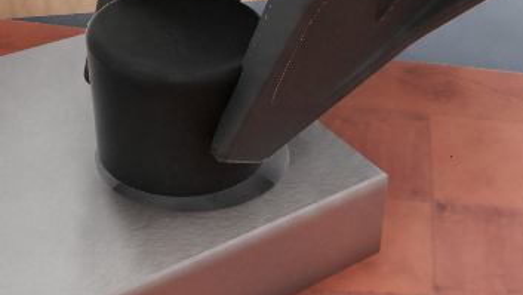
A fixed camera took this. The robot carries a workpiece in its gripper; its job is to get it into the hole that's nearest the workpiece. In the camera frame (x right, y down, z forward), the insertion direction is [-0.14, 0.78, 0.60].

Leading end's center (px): (184, 147)
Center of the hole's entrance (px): (194, 153)
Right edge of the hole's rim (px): (288, 151)
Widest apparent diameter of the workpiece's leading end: 170 px
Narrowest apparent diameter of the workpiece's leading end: 96 px
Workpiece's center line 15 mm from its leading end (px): (181, 74)
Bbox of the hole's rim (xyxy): [94, 101, 288, 211]
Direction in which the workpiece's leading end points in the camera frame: [-0.14, 0.78, 0.61]
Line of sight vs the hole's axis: 54 degrees
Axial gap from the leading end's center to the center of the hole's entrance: 2 mm
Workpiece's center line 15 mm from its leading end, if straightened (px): (181, 74)
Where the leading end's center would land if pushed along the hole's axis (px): (184, 156)

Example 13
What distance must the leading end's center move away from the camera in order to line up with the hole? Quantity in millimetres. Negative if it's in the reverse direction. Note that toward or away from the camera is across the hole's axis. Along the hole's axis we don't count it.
1

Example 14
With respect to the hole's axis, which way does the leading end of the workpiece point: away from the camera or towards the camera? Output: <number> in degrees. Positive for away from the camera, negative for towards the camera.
0

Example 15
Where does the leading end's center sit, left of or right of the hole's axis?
Left

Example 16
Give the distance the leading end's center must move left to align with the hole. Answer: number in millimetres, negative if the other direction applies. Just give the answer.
-2
